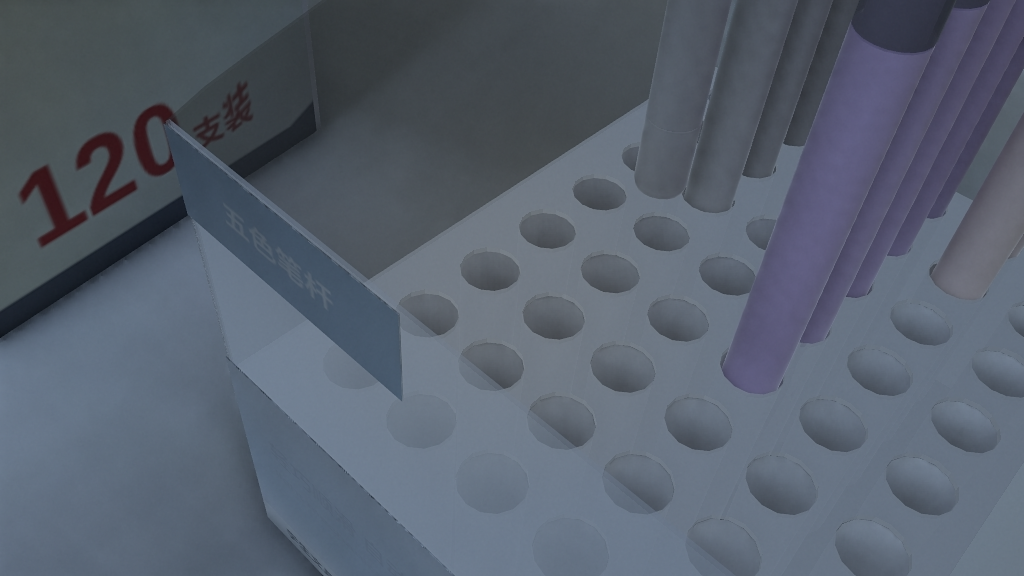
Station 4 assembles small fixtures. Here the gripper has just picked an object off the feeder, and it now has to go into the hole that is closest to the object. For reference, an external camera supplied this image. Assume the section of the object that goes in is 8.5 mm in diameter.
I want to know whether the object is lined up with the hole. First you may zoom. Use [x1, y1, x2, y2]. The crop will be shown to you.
[480, 20, 820, 360]
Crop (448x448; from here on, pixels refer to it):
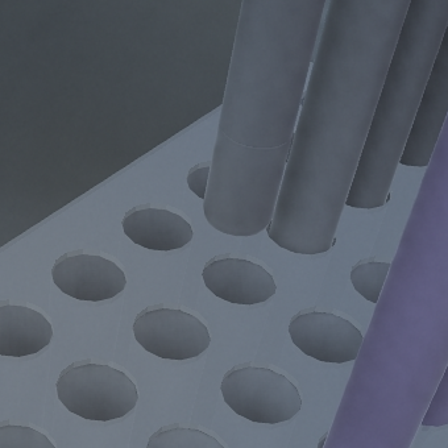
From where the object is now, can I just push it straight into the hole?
No. Swing the object's rear end 3.4° toward the camera, pivoting on its lower end. Shift the object 2 mm right. Then slide it straight in.
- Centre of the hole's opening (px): [239, 278]
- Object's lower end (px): [235, 219]
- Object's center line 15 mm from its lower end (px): [258, 114]
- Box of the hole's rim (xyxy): [202, 252, 277, 304]
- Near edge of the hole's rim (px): [233, 303]
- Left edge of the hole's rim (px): [202, 269]
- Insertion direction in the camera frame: [-0.06, 0.68, 0.73]
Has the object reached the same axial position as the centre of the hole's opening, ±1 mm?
No
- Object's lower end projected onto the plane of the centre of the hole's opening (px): [222, 276]
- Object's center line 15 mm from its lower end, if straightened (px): [259, 118]
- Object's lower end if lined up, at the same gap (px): [253, 221]
